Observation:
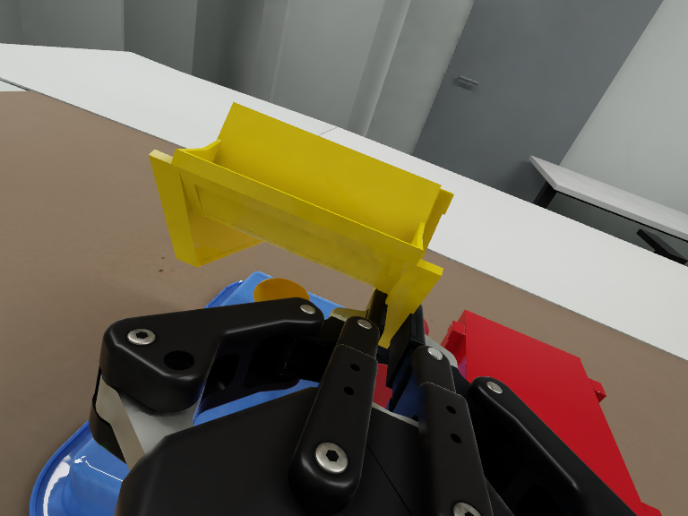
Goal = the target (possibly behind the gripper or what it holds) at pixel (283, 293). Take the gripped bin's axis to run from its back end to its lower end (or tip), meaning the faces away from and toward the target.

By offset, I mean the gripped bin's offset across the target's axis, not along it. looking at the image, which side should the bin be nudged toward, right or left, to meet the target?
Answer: left

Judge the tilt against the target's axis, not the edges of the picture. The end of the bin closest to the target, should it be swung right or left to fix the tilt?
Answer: It should be swung right.

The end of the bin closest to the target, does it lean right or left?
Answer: It leans left.

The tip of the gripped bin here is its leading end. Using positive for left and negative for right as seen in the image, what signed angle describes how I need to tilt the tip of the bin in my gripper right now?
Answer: -4°

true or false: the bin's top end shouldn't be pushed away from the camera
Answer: true

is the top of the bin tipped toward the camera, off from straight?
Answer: no

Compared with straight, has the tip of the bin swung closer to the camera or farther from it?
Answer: closer
